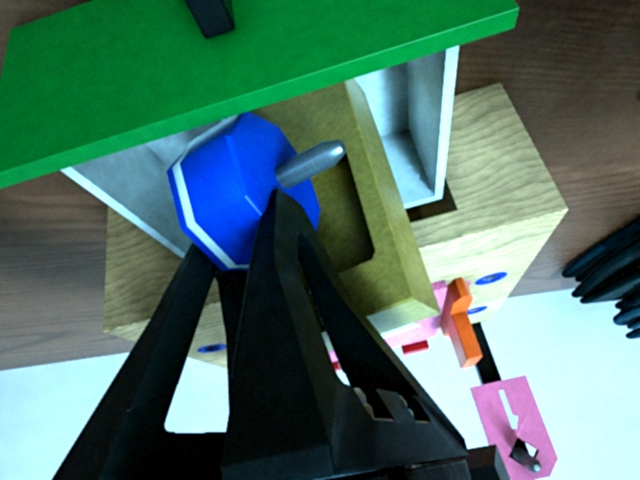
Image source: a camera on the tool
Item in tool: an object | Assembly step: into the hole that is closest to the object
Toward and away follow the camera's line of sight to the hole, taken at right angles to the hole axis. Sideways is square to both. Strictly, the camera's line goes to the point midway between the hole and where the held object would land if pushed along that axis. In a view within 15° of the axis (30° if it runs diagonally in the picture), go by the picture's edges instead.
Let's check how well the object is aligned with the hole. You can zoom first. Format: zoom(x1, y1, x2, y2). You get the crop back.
zoom(110, 60, 420, 370)
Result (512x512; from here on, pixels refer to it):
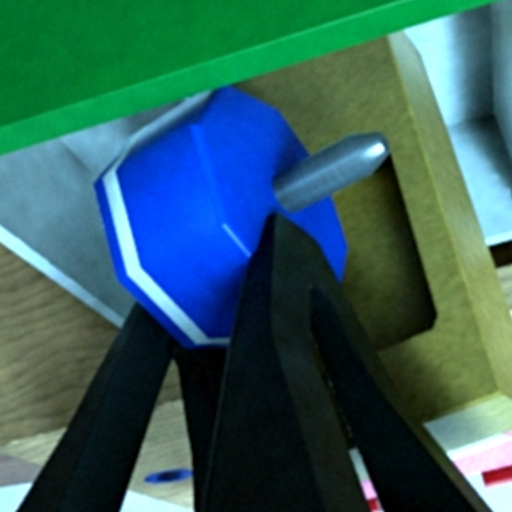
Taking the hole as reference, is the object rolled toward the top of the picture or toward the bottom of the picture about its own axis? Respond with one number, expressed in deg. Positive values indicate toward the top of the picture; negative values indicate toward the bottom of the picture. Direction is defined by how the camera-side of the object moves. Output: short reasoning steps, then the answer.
Across its leading end, its midline runs from [277, 192] to [304, 278]
Matched to the hole, that would run from [276, 192] to [305, 277]
So it's rolled about 2° toward the bottom of the picture
Answer: -2
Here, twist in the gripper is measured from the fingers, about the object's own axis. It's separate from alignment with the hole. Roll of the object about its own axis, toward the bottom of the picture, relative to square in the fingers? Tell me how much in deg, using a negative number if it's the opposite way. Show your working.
Across its leading end, its midline runs from [277, 192] to [304, 278]
Square in the fingers, that would run from [276, 192] to [305, 278]
So it's rolled about 1° toward the bottom of the picture
Answer: 1
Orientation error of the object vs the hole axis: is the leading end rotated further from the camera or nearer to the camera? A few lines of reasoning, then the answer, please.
Leading end at [290, 234]
30 mm back along its center line: [205, 215]
If it were straight, that would be at [199, 176]
The difference has a component of 21.5 px nearer to the camera
At about 3.51 px/mm, that's 21.5 / 3.51 = 6.1 mm
Its back end leans asin(6.1 / 30) = 12° that way, so its leading end points further from the camera
Answer: further
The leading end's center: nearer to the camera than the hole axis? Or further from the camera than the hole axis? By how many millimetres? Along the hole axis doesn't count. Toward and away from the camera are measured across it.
further, 13.4 mm
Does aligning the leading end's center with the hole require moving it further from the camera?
no
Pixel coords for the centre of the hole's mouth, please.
[346, 250]
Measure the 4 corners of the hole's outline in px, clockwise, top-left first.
[272, 191], [383, 128], [441, 325], [307, 381]
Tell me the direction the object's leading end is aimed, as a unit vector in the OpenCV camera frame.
[0.45, 0.04, 0.89]
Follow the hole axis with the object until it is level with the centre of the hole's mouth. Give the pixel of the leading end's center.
[298, 240]
